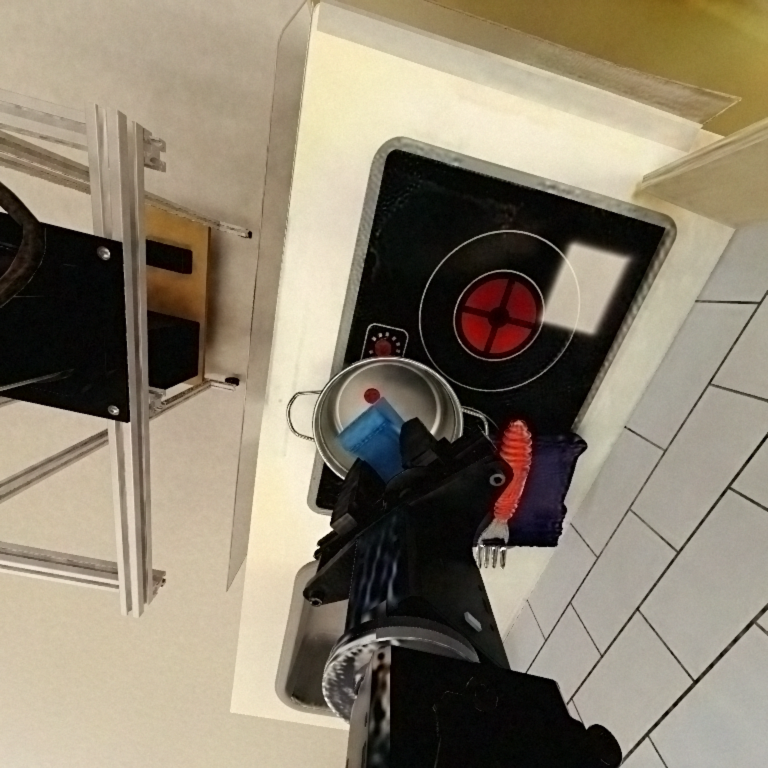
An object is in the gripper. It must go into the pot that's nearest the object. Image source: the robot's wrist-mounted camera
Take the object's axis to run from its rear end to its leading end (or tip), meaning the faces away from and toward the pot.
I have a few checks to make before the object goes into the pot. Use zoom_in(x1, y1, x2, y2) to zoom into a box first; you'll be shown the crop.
zoom_in(230, 260, 520, 550)
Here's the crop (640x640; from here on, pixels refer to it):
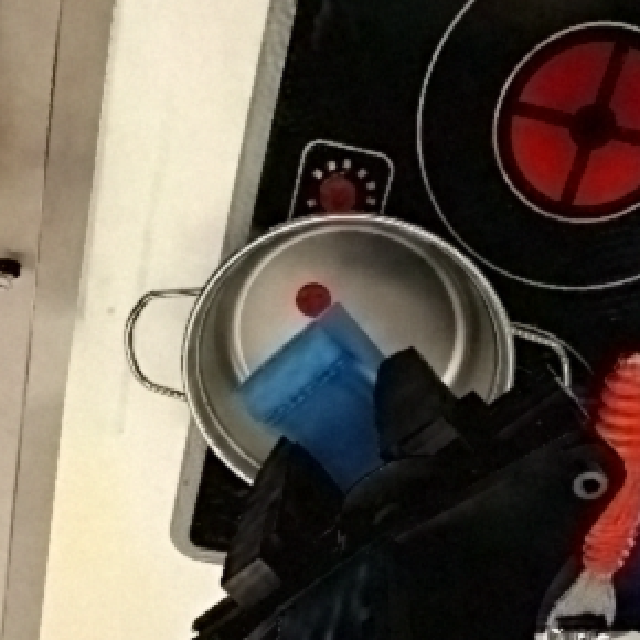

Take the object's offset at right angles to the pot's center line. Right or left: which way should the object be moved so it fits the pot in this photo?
left

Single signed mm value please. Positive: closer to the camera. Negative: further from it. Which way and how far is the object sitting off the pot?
-6

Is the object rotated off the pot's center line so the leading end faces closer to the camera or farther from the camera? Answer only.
Farther

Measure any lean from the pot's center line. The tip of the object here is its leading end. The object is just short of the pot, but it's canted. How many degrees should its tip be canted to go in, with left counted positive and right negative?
+8°

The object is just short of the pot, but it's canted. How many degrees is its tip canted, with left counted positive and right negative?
-8°

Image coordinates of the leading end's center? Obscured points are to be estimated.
(370, 414)

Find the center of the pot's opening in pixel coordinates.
(348, 375)

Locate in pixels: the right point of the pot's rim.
(508, 370)

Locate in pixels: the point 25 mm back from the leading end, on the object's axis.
(358, 450)

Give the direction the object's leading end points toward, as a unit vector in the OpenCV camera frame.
[0.16, -0.14, 0.98]

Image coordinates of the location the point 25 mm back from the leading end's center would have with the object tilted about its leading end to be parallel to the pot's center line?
(373, 468)

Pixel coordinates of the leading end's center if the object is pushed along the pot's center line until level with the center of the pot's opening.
(368, 393)
